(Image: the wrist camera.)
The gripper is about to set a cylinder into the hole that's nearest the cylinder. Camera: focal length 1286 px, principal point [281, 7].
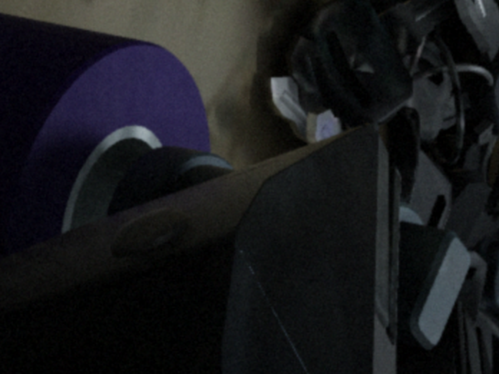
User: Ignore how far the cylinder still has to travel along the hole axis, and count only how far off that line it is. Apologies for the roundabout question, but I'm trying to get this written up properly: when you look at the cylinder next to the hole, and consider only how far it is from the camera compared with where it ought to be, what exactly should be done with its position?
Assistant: Move it farther from the camera

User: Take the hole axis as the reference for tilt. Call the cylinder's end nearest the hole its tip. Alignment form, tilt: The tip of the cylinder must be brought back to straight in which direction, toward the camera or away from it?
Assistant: The tip must be brought back 11° toward the camera.

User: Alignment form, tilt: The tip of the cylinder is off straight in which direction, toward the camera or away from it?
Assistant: The tip is off straight by 11° away from the camera.

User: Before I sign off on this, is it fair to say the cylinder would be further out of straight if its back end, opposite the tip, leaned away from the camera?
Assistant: No
